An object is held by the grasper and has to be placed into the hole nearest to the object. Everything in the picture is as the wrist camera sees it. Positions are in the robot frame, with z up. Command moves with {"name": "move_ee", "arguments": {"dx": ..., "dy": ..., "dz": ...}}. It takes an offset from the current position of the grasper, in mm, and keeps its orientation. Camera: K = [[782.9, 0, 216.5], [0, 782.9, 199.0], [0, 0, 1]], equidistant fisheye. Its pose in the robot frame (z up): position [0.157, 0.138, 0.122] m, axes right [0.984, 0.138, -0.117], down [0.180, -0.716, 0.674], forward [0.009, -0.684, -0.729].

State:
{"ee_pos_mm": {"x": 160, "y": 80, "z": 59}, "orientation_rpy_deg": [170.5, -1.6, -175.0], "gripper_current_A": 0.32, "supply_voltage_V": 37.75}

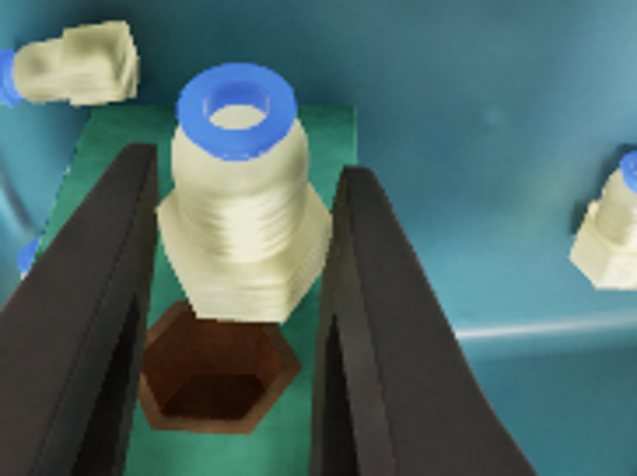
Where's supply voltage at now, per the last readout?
37.75 V
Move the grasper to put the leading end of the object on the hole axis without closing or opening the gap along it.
{"name": "move_ee", "arguments": {"dx": -6, "dy": -1, "dz": 0}}
